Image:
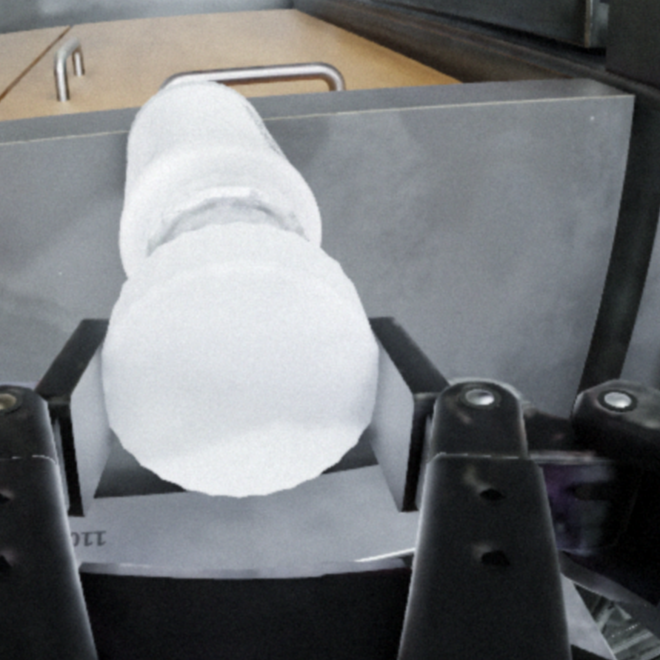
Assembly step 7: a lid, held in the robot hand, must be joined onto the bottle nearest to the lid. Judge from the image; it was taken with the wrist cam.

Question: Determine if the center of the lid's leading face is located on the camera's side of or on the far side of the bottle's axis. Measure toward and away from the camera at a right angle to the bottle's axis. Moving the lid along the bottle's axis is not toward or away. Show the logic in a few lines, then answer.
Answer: Leading end at (238, 342), bottle at (229, 268)
Gap along the axis ≈ 28.0 mm
Pushed straight on, it lands at (222, 276)
Its miss has a component of 5.7 px away from the camera
Scale that way ≈ 3.67 px/mm
Offset = 5.7 / 3.67 = 1.6 mm
Answer: Far side

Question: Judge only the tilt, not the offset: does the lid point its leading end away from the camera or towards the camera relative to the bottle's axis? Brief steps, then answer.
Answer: Leading end at (238, 342)
10 mm back along its center line: (239, 368)
If it were straight, that would be at (245, 372)
The difference has a component of 5.1 px towards the camera
At about 4.17 px/mm, that's 5.1 / 4.17 = 1.2 mm
Its rear end leans asin(1.2 / 10) = 7° that way, so its leading end points away from the camera
Answer: Away

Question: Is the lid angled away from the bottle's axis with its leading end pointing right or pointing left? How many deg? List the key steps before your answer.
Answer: Leading end at (238, 342)
10 mm back along its center line: (239, 368)
If it were straight, that would be at (245, 372)
The difference has a component of 4.4 px left
At about 5.37 px/mm, that's 4.4 / 5.37 = 0.8 mm
Its rear end leans asin(0.8 / 10) = 5° that way, so its leading end points right
Answer: Right, 5 deg

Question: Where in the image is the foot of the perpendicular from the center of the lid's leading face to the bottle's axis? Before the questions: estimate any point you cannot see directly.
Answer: (246, 334)
